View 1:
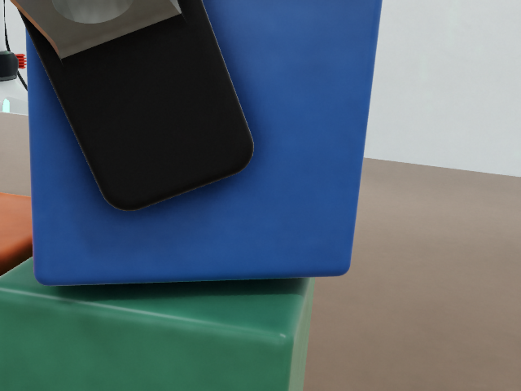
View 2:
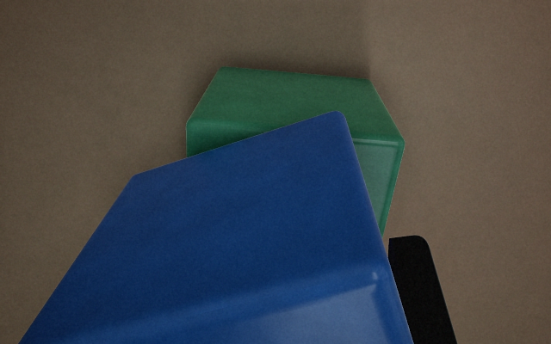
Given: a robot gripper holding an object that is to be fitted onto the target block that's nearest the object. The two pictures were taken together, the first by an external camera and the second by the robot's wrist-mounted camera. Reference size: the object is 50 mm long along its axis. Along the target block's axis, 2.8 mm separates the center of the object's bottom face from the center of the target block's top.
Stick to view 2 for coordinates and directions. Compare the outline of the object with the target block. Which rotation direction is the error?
Counterclockwise
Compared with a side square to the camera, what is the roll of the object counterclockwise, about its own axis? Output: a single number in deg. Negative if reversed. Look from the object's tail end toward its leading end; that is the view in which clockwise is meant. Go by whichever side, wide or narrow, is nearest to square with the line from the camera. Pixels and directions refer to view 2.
24
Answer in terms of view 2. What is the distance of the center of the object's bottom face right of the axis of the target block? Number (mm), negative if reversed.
-4
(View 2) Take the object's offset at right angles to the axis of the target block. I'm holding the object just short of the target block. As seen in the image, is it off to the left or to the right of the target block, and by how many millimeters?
To the left, 4 mm
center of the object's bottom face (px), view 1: (184, 232)
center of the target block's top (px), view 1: (179, 252)
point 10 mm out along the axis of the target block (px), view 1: (181, 202)
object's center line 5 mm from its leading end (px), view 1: (185, 207)
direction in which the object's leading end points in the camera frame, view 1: [-0.07, 0.96, 0.26]
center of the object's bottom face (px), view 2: (269, 229)
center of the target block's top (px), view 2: (286, 223)
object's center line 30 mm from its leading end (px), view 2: (262, 328)
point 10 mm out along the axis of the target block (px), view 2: (285, 248)
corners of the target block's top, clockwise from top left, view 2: (183, 121), (408, 140), (368, 305), (188, 289)
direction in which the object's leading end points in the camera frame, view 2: [0.03, -0.47, 0.88]
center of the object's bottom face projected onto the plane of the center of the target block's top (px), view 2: (270, 223)
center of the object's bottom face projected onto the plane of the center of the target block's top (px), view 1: (183, 245)
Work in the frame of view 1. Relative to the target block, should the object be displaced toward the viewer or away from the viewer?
Toward the viewer
